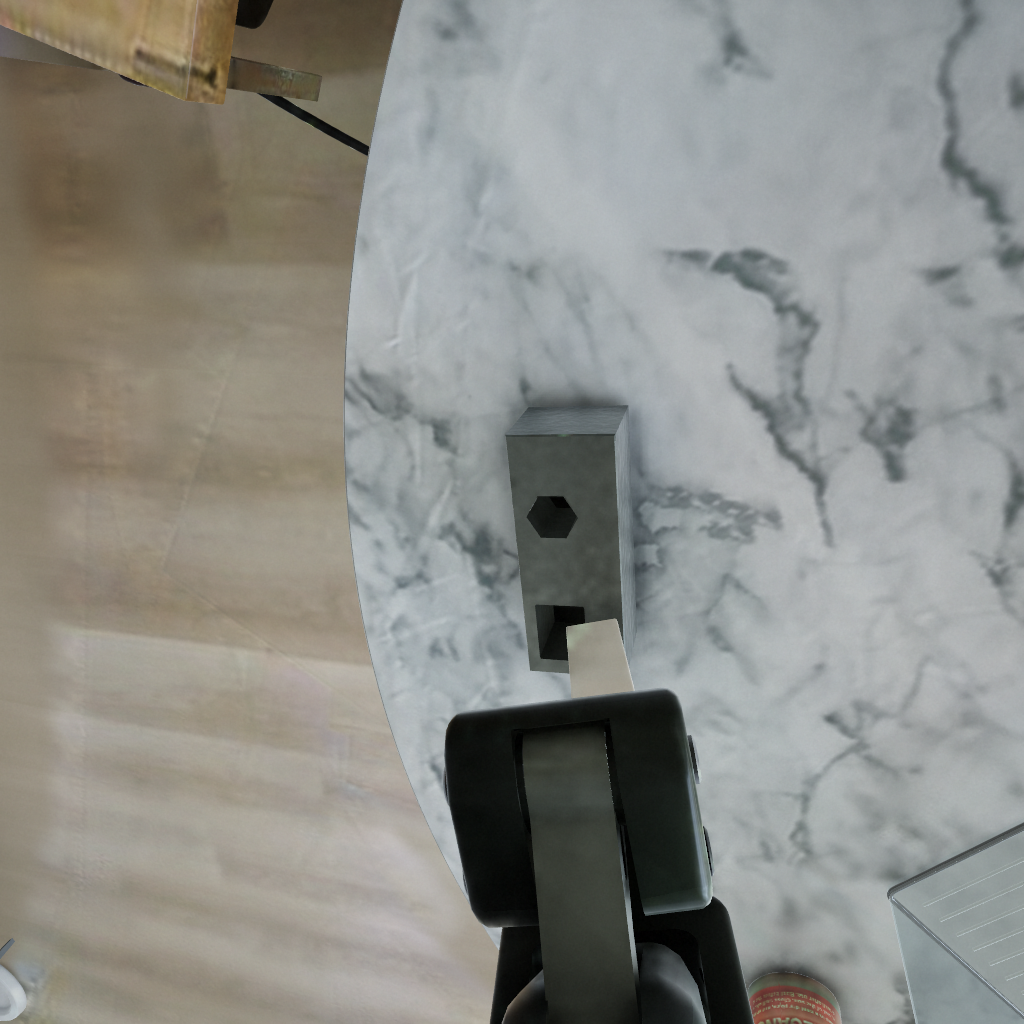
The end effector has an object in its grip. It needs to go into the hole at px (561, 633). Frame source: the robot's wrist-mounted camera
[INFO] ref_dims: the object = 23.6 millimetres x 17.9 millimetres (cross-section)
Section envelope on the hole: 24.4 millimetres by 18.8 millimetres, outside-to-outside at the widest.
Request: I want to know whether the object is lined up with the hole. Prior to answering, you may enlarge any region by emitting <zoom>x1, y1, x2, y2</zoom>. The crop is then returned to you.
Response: <zoom>480, 520, 740, 780</zoom>
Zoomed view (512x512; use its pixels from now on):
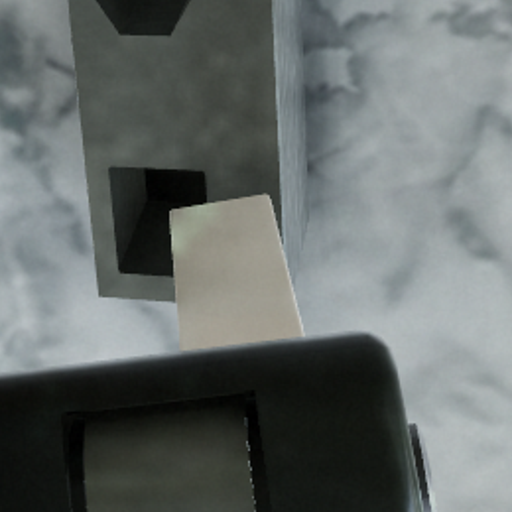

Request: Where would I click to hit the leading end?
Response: x=229, y=261

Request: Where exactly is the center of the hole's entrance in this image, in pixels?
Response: x=160, y=223

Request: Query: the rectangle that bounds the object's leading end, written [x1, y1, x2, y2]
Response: [168, 192, 289, 330]

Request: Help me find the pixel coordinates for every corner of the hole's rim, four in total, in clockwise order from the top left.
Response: x=108, y=166, x=204, y=171, x=212, y=279, x=118, y=273

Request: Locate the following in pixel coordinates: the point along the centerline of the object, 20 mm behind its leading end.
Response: x=237, y=308

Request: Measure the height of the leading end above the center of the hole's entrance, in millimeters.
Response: 17.9

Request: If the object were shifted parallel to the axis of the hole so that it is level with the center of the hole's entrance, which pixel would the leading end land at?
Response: x=245, y=208

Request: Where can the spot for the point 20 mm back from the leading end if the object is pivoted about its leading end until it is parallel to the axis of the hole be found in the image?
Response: x=210, y=329

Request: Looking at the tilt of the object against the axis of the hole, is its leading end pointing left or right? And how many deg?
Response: 9 deg left

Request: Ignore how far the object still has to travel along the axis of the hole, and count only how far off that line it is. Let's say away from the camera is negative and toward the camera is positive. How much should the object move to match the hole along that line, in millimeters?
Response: -9.6 mm

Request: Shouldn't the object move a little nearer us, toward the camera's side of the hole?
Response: No

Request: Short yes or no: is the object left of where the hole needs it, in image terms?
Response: No

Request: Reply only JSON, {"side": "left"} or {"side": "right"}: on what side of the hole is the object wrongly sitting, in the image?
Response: {"side": "right"}

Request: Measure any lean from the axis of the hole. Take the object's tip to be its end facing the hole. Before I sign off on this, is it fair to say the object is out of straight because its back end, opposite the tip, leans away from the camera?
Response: No

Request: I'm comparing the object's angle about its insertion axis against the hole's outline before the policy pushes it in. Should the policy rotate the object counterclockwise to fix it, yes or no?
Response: No.

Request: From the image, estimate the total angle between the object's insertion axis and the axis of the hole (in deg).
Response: 18
